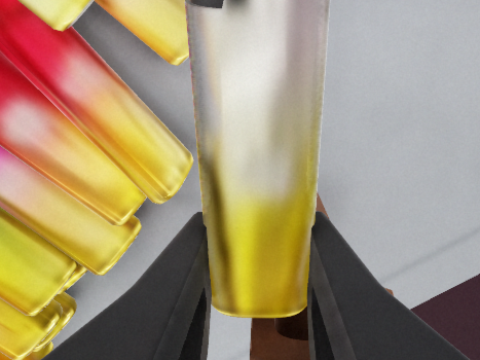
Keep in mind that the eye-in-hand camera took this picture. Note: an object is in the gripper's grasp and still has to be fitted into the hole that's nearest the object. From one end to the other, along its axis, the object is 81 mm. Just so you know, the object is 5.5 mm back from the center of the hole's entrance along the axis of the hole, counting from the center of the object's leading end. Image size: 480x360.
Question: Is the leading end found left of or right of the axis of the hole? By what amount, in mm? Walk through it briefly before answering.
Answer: Leading end at [260, 300], hole at [326, 319]
Gap along the axis ≈ 5.5 mm
Pushed straight in, it lands at [260, 320]
Its miss has a component of 66.4 px left
Scale that way ≈ 4.59 px/mm
Offset = 66.4 / 4.59 = 14.5 mm
=> left, 14.5 mm

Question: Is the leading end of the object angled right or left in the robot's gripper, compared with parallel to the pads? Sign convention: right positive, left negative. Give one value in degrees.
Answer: 0

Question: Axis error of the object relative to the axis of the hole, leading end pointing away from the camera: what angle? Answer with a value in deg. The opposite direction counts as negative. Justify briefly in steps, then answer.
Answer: If it were straight, the object would be seen about 49° from end-on
It's seen about 37° from end-on
Its tail end leans 49 - 37 = 12° towards the camera, so its leading end points away from the camera
=> 12

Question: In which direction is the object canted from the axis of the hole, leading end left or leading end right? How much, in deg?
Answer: left, 1°

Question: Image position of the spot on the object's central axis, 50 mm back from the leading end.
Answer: [258, 108]

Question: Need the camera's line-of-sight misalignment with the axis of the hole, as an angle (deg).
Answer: 48°

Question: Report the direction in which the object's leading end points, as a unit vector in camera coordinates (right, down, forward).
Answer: [-0.02, 0.83, 0.56]

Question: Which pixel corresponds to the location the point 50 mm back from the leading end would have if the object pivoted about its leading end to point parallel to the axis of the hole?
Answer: [257, 79]
